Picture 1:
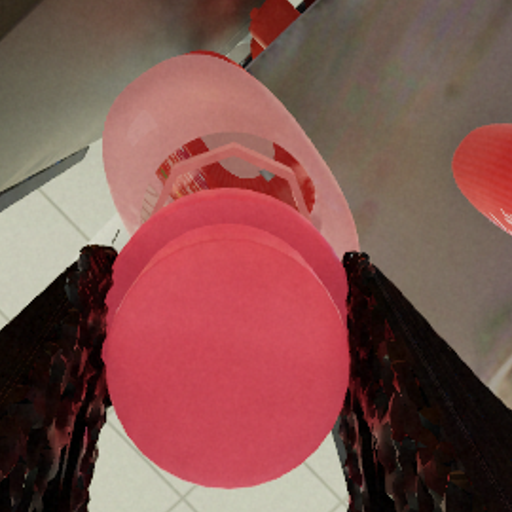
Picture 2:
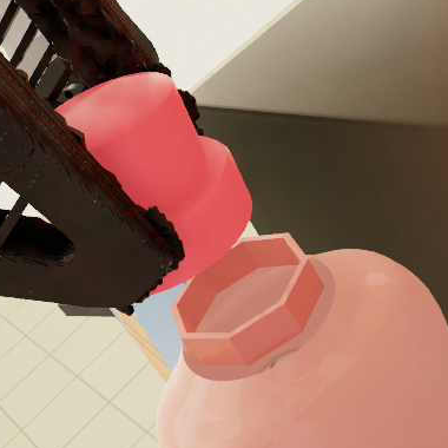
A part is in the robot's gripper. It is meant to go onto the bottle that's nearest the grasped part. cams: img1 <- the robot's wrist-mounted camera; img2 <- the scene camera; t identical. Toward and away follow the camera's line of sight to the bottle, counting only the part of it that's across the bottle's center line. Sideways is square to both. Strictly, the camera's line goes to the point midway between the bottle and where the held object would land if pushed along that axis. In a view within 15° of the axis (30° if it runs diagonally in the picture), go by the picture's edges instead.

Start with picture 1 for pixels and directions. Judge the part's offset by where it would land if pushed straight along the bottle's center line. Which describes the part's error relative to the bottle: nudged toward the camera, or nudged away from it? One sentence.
It's nudged away from the camera.

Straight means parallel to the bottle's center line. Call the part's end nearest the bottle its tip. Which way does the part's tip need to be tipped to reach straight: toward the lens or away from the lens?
Toward the lens, by 7°.

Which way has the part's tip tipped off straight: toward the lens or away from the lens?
Away from the lens, by 7°.

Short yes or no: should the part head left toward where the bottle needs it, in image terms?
No

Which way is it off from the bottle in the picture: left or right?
Left
